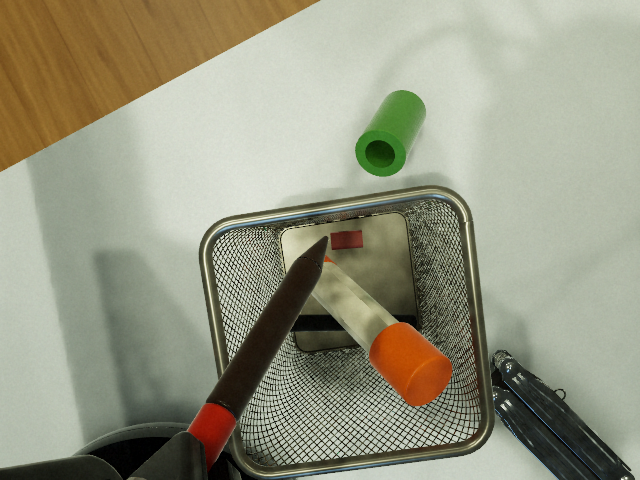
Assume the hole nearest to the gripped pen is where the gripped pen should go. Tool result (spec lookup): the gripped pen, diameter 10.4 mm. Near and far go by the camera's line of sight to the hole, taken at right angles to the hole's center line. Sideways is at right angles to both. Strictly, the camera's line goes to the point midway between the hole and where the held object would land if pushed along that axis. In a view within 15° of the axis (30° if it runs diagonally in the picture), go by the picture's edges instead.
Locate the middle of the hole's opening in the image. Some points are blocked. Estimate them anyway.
[379, 154]
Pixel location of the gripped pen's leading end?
[326, 237]
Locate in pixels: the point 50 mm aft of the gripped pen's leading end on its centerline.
[262, 343]
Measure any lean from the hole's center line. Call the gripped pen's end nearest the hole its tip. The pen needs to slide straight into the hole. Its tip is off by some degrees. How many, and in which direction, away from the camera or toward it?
6 degrees, toward the camera.
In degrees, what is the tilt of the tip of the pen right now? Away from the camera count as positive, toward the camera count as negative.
-6°
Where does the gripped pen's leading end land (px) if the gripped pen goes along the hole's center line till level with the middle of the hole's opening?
[368, 163]
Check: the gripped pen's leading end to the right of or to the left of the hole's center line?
left
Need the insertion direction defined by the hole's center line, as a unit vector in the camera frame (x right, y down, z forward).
[0.34, -0.58, 0.75]
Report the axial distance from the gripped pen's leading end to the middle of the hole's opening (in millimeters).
56 mm
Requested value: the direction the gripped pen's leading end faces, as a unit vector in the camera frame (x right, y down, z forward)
[0.38, -0.63, 0.68]
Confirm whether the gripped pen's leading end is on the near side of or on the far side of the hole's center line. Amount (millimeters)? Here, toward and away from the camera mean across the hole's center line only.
far side, 7 mm
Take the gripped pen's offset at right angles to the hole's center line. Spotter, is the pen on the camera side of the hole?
No
